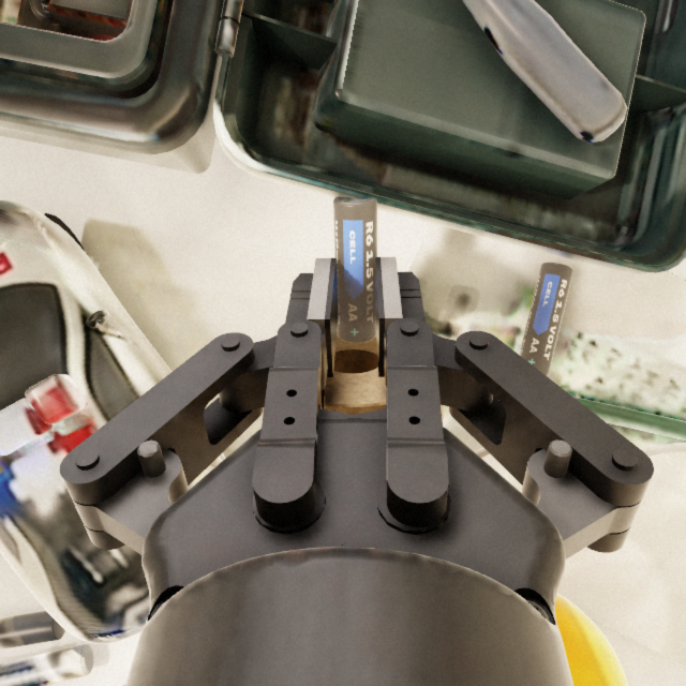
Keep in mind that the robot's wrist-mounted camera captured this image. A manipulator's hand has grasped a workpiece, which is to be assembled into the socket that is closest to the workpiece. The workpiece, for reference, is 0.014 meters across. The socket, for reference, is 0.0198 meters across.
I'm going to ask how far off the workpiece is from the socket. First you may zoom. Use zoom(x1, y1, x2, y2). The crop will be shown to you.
zoom(220, 190, 460, 430)
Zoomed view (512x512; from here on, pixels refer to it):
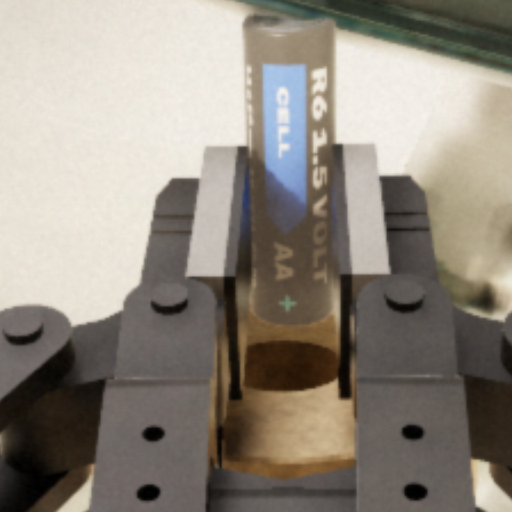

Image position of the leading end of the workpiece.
[293, 314]

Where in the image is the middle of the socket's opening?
[283, 365]

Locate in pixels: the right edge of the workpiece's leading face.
[335, 314]

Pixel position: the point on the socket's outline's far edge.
[283, 340]

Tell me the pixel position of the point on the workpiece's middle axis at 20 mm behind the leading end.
[291, 201]

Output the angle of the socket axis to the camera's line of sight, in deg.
65.4

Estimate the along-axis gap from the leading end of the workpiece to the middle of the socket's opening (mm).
5.5

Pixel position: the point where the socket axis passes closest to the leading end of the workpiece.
[283, 333]

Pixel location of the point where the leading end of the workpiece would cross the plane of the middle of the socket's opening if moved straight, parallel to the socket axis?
[293, 345]

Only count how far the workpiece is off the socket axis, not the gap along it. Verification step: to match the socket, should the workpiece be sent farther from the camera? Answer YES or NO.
NO

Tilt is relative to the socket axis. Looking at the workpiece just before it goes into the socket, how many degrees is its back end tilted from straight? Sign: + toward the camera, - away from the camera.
+3.8°

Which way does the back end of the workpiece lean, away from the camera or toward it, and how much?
Toward the camera, 3.8 degrees.
